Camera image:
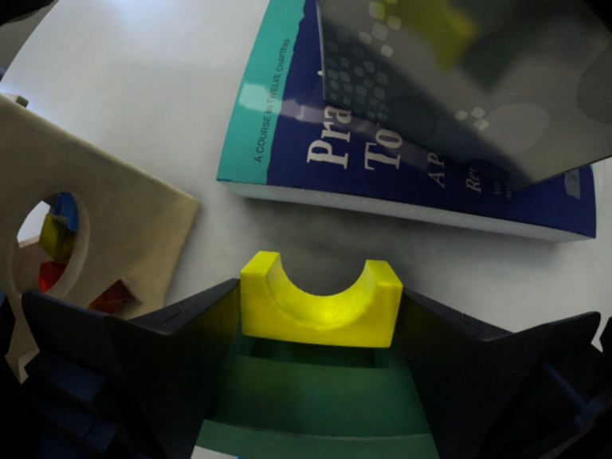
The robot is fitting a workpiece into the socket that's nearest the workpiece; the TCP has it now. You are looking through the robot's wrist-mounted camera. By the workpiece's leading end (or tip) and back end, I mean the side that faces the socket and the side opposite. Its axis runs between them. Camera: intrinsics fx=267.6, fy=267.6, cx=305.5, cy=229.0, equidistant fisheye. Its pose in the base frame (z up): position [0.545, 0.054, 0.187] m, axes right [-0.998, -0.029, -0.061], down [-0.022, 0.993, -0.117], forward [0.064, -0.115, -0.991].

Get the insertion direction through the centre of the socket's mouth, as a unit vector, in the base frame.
[0.06, 0.91, -0.40]
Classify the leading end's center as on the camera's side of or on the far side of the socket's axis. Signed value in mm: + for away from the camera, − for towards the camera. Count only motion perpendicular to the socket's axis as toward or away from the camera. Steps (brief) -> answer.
Leading end at (317, 326), socket at (315, 339)
Gap along the axis ≈ 5.6 mm
Pushed straight in, it lands at (316, 335)
Its miss has a component of 4.0 px away from the camera
Scale that way ≈ 1.41 px/mm
Offset = 4.0 / 1.41 = 2.8 mm
=> 2.8
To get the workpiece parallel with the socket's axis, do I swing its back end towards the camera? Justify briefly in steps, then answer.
Leading end at (317, 326)
20 mm back along its center line: (320, 284)
If it were straight, that would be at (321, 287)
The difference has a component of 2.8 px away from the camera
At about 1.19 px/mm, that's 2.8 / 1.19 = 2.4 mm
Its back end leans asin(2.4 / 20) = 7° that way, so its leading end points towards the camera
=> Yes
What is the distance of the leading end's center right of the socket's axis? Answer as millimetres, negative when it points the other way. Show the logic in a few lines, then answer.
Leading end at (317, 326), socket at (315, 339)
Gap along the axis ≈ 5.6 mm
Pushed straight in, it lands at (316, 335)
Its miss has a component of 0.4 px right
Scale that way ≈ 2.24 px/mm
Offset = 0.4 / 2.24 = 0.2 mm
=> 0.2
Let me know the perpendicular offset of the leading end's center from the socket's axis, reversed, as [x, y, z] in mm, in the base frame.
[0.3, 1.1, 2.6]
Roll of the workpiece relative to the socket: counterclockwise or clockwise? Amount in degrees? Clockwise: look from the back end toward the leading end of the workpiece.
0 degrees
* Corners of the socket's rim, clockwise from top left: (255, 311), (378, 322), (389, 368), (237, 354)
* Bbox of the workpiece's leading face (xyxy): [241, 304, 390, 348]
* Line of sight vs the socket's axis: 49 degrees
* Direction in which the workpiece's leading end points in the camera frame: [-0.06, 0.98, 0.19]
